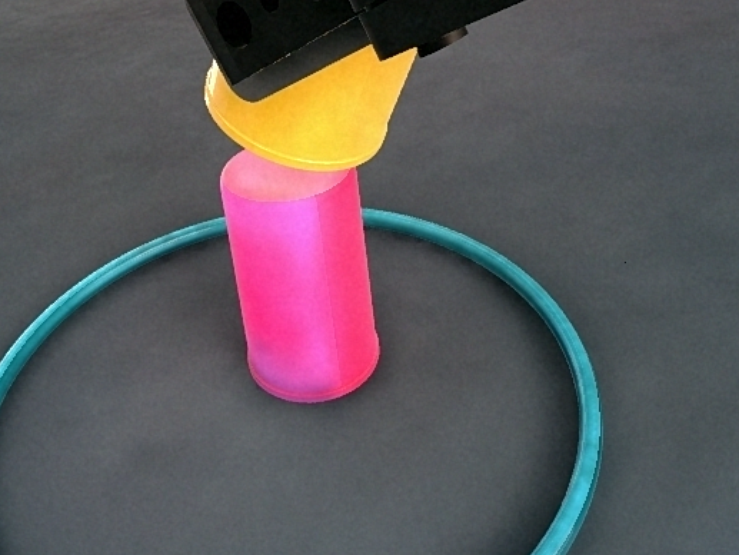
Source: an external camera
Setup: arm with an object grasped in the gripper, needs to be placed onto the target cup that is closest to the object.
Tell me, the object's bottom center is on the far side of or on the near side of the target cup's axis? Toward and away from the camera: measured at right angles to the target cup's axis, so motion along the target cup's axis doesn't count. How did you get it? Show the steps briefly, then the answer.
Bottom at [296, 108], target cup at [286, 164]
Gap along the axis ≈ 10.0 mm
Pushed straight on, it lands at [302, 152]
Its miss has a component of 9.4 px to the far side
Scale that way ≈ 2.3 px/mm
Offset = 9.4 / 2.3 = 4.1 mm
Answer: far side

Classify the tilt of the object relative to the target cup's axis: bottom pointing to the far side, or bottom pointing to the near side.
far side

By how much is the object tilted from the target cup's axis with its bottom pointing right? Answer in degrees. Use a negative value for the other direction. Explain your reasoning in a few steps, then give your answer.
Bottom at [296, 108]
10 mm back along its center line: [309, 66]
If it were straight, that would be at [290, 60]
The difference has a component of 18.1 px right
At about 5.21 px/mm, that's 18.1 / 5.21 = 3.5 mm
Its tail end leans asin(3.5 / 10) = 20° that way, so its bottom points left
Answer: -20
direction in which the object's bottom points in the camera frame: [-0.26, 0.64, 0.72]
